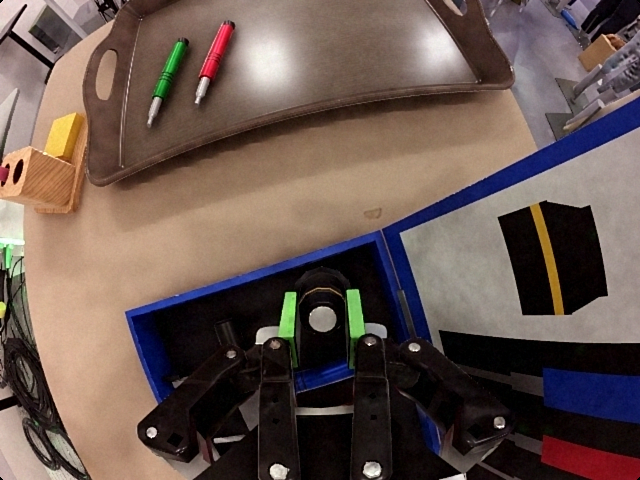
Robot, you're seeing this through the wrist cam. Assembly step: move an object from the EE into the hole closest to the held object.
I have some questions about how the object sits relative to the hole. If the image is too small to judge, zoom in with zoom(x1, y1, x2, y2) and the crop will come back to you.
zoom(280, 230, 400, 350)
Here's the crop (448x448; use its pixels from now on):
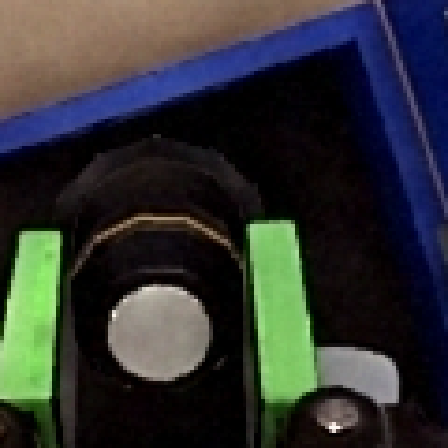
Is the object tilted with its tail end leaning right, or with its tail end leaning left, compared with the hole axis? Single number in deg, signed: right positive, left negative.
1
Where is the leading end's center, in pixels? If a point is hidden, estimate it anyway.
[160, 277]
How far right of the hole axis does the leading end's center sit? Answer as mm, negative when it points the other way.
0.0
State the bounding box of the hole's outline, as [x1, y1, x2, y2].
[69, 158, 251, 338]
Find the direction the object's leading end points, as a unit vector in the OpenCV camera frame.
[0.01, -0.11, 0.99]
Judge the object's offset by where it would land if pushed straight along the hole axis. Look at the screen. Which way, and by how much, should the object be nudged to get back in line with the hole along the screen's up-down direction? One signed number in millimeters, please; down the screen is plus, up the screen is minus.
-4.3 mm
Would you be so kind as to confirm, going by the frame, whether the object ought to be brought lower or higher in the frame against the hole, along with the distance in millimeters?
Higher, 4.3 mm
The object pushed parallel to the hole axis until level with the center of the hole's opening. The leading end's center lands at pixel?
[160, 274]
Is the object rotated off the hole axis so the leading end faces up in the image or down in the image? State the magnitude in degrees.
Up, 12°
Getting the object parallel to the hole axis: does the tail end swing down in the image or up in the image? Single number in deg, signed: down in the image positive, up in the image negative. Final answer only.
-12
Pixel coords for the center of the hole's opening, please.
[160, 249]
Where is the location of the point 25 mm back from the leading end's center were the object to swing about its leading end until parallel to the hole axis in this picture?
[156, 301]
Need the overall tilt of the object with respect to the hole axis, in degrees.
12°
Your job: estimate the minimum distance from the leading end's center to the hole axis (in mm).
4.3 mm
